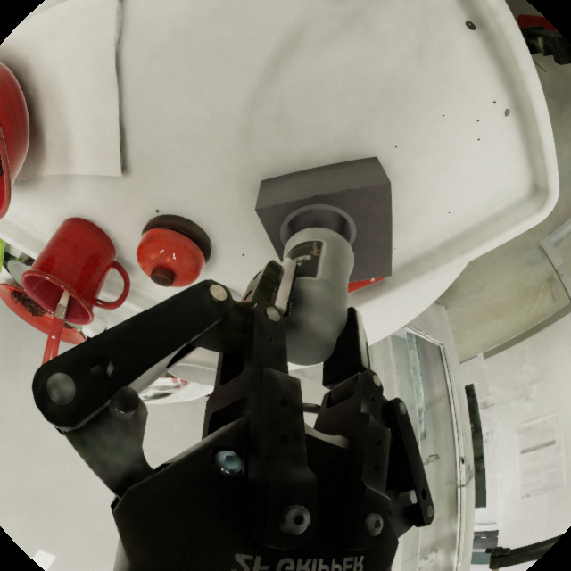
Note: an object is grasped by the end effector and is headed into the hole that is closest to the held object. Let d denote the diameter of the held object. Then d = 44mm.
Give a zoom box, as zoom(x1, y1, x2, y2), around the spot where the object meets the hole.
zoom(240, 160, 480, 400)
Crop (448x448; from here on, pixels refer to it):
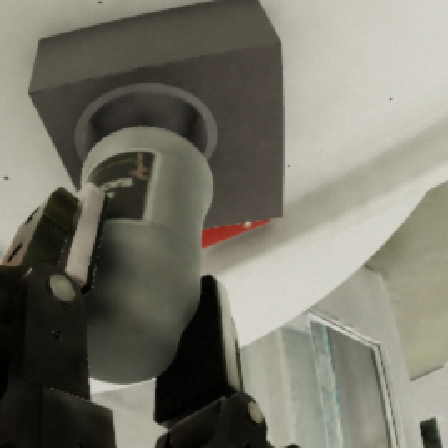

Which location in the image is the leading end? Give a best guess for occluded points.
[147, 183]

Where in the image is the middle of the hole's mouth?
[146, 141]

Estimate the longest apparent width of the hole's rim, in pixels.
125

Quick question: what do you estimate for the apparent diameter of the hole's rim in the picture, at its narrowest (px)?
91

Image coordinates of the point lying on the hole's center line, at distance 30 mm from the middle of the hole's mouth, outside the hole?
[150, 204]

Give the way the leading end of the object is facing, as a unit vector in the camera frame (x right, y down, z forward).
[0.21, -0.63, 0.75]

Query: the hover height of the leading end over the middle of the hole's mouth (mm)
20.6

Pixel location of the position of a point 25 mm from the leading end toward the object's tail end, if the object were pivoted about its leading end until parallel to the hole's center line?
[150, 245]

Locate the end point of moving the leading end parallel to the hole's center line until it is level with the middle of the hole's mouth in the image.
[144, 141]

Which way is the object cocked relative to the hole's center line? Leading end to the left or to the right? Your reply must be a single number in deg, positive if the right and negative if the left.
7.9

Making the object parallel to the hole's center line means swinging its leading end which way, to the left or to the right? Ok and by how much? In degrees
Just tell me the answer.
7.9° left

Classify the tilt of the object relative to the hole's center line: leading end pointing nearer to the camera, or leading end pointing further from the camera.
further

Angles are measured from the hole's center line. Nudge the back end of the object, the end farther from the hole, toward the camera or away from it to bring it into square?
Away from it

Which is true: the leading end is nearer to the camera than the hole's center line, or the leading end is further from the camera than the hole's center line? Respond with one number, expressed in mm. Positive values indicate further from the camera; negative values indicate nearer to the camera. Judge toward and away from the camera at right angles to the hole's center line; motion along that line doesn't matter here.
0.4

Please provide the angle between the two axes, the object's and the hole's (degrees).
17.1
